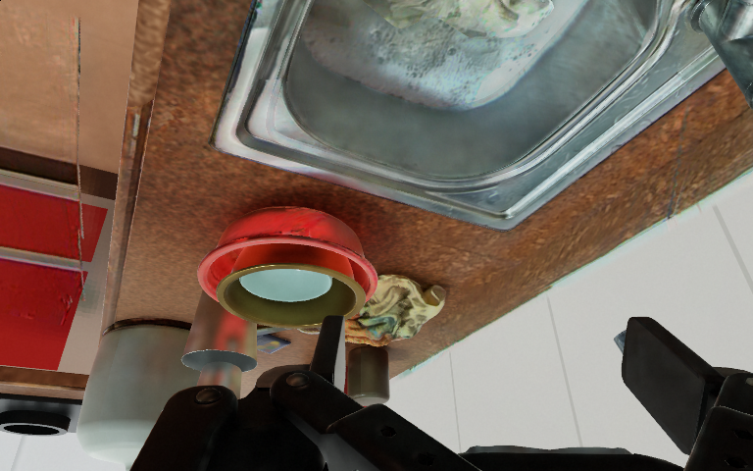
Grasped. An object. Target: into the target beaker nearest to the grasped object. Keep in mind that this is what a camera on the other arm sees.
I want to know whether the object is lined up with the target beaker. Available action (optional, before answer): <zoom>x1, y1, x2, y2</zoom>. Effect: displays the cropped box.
<zoom>130, 300, 280, 450</zoom>
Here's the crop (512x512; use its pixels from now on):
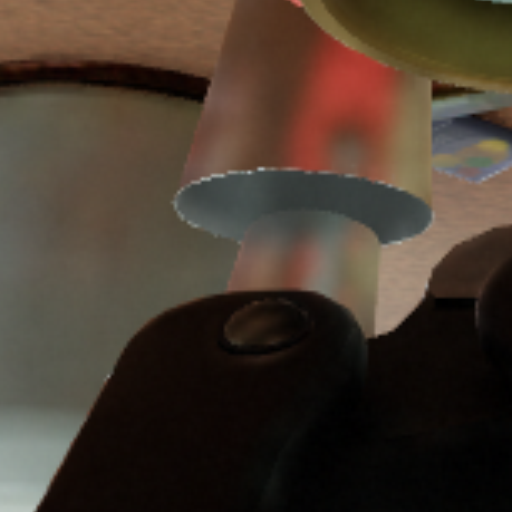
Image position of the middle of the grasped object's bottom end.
(314, 235)
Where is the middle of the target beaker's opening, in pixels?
(305, 212)
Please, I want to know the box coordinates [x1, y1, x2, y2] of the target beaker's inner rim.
[176, 170, 431, 249]
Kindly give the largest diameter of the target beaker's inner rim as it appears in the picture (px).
255
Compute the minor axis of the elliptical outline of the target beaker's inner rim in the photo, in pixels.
78
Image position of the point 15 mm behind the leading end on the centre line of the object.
(308, 267)
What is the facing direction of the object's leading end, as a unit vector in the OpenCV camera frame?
[-0.01, -0.77, 0.64]
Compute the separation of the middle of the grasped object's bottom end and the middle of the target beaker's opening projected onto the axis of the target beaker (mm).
10.3
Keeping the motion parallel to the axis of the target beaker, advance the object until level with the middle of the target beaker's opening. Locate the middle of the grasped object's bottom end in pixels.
(317, 212)
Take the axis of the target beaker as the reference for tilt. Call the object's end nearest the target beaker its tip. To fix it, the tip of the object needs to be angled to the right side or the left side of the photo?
It needs to be angled to the left side.
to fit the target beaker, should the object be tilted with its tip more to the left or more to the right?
left
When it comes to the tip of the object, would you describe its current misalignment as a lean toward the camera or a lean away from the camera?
Away
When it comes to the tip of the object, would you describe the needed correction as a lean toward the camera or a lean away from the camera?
Toward
